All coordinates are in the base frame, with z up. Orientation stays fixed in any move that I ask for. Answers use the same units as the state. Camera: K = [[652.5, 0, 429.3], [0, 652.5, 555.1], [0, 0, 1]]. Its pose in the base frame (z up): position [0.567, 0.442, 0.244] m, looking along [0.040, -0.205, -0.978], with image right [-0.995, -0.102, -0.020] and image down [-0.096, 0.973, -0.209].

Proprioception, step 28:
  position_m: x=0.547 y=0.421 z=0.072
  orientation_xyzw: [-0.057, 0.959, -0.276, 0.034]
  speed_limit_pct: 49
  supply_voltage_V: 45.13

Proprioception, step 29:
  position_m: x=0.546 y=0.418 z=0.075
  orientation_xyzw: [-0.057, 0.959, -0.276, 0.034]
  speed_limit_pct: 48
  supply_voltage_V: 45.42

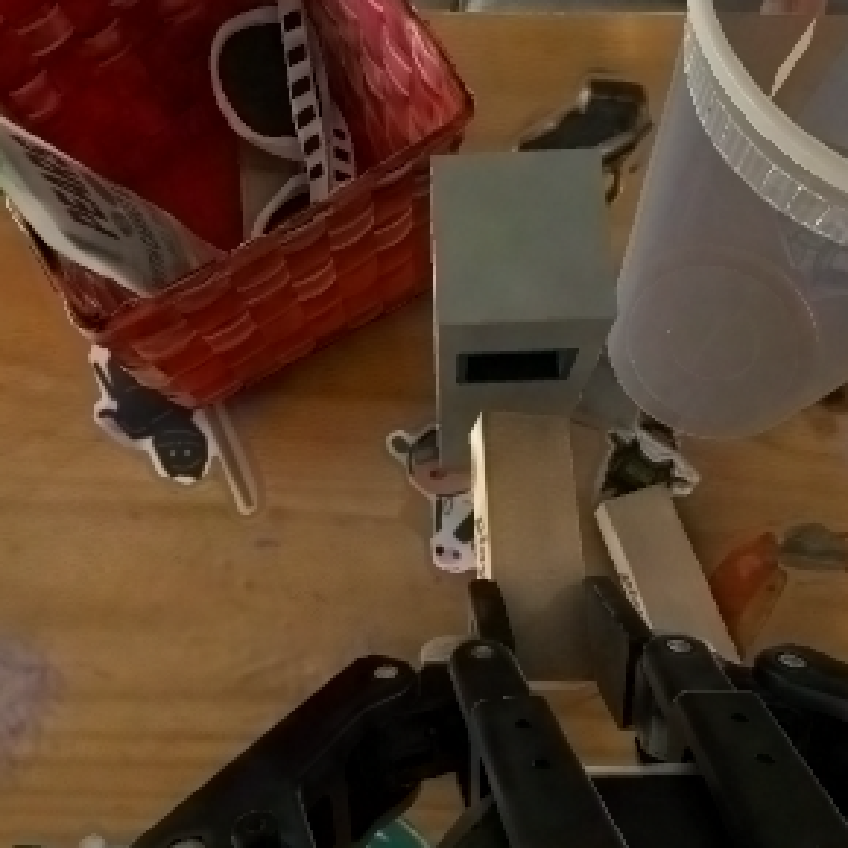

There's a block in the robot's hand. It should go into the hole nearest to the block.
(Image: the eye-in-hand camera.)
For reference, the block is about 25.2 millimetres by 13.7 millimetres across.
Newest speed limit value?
48%
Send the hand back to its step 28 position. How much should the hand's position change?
x=0.001 y=0.003 z=-0.003
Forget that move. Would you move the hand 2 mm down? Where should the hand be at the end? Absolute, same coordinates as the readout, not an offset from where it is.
x=0.546 y=0.418 z=0.073
